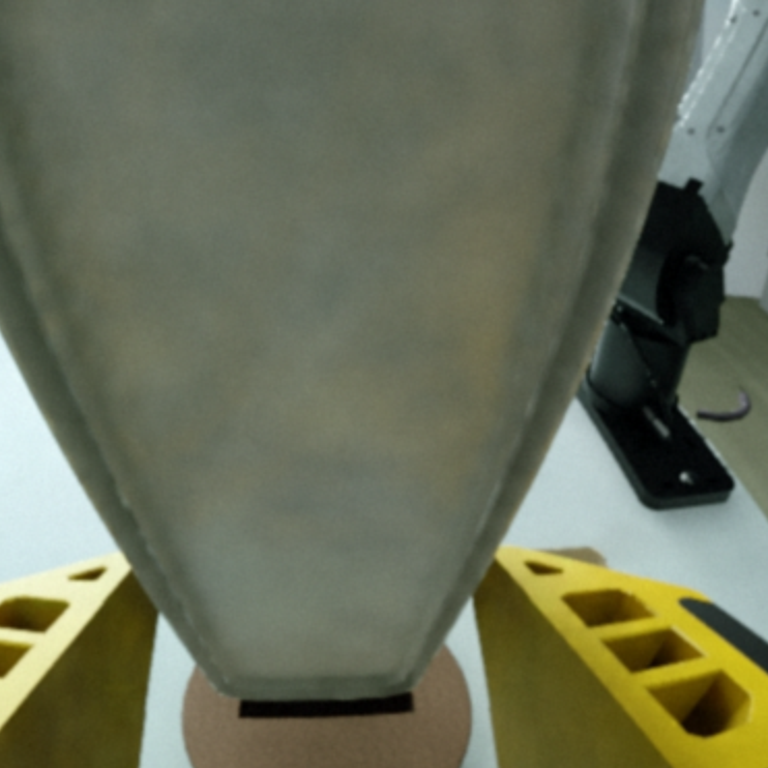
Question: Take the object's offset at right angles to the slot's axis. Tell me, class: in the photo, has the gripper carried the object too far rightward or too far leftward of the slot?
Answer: It has carried it too far leftward.
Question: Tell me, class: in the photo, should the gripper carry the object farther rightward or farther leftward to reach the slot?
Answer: It should carry it farther rightward.
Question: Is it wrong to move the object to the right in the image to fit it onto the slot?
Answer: No
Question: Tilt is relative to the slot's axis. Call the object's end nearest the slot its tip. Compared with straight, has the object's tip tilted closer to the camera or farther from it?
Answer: Farther from the camera.
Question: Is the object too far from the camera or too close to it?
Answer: Too close to the camera, by 4 mm.
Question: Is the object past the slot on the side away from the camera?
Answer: No
